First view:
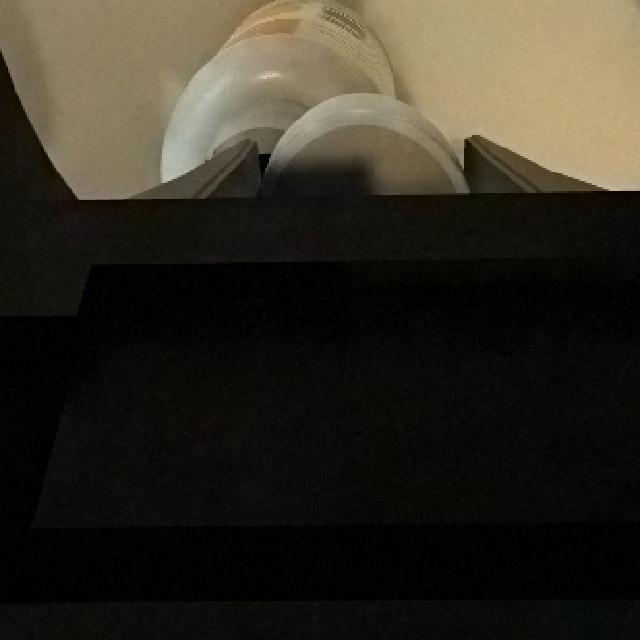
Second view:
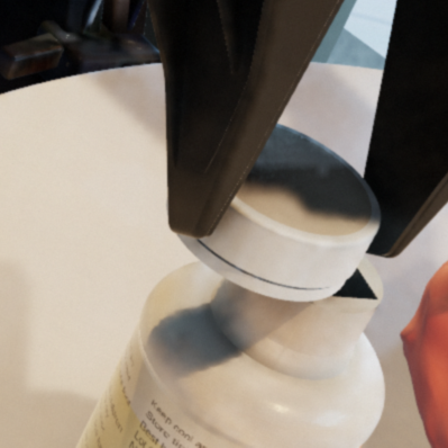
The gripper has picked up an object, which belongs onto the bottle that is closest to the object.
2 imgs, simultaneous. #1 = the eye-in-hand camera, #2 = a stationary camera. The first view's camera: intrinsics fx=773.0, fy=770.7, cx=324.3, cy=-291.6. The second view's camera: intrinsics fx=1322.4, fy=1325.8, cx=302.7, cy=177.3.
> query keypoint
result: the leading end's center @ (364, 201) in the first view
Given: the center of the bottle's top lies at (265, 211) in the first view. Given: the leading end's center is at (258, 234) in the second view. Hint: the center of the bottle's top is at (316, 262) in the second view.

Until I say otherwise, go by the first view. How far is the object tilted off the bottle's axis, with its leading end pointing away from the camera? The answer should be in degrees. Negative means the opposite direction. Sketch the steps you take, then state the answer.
Leading end at (364, 201)
10 mm back along its center line: (364, 224)
If it were straight, that would be at (363, 225)
The difference has a component of 1.2 px toward the camera
At about 6.24 px/mm, that's 1.2 / 6.24 = 0.2 mm
Its back end leans asin(0.2 / 10) = 1° that way, so its leading end points away from the camera
Answer: +1

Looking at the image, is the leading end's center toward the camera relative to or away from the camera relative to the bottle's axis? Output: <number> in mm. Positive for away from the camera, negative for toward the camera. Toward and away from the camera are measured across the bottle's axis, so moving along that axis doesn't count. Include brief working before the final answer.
The first view: leading end at (364, 201), bottle at (265, 211)
The second view: leading end at (258, 234), bottle at (316, 262)
Let g be the gap along the axis, d the offset away from the first view's camera, and s the offset to the right in the first view
s ≈ 18.5 mm
In the first view it looks -7.5 mm out along the axis: 0.38 g + 0.92 d - 0.12 s = -7.5
In the second view it looks -0.7 mm out along the axis: 0.87 g + 0.44 d - 0.22 s = -0.7
Solving: g = 8.6 mm, d = -9.3 mm
Answer: -9.3

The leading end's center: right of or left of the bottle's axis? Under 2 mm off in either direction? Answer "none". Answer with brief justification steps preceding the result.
Leading end at (364, 201), bottle at (265, 211)
Gap along the axis ≈ 8.5 mm
Pushed straight on, it lands at (365, 184)
Its miss has a component of 93.1 px right
Scale that way ≈ 5.03 px/mm
Offset = 93.1 / 5.03 = 18.5 mm
Answer: Right
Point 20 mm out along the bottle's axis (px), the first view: (249, 260)
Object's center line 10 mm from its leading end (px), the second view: (279, 194)
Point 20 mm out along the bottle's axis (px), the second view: (359, 186)
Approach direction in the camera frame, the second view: [-0.42, 0.79, 0.45]
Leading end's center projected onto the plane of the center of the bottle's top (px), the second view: (240, 267)

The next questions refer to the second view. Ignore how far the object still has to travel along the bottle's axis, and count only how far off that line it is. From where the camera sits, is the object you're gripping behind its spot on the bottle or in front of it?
In front
